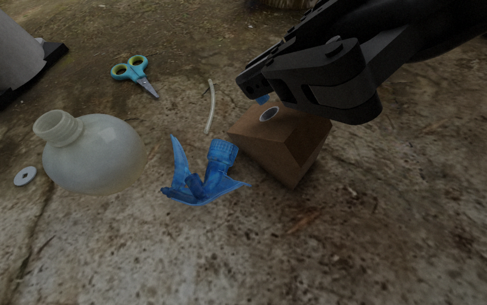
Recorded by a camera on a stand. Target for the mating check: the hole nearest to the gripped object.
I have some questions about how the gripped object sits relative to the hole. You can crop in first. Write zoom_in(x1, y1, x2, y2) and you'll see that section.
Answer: zoom_in(230, 60, 330, 160)
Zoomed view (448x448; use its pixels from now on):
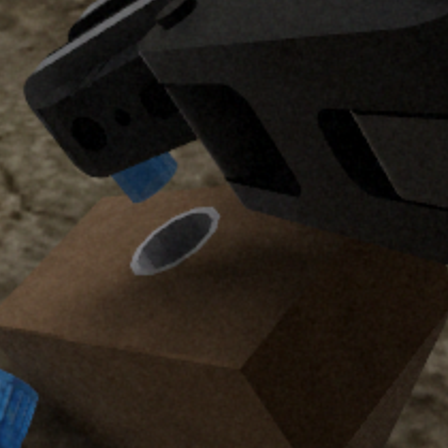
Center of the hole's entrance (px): [173, 240]
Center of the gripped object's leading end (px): [155, 183]
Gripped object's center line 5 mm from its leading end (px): [139, 164]
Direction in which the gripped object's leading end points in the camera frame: [0.66, 0.65, 0.38]
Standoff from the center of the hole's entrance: 12 mm
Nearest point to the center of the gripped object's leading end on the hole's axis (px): [143, 193]
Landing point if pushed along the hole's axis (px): [186, 231]

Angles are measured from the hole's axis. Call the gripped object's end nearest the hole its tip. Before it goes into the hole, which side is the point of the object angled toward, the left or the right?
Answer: It's angled toward the right.

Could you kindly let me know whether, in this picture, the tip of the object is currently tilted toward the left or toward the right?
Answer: The tip is tilted toward the right.

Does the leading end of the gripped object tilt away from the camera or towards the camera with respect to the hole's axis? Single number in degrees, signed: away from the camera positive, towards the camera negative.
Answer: -5
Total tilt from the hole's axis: 8°
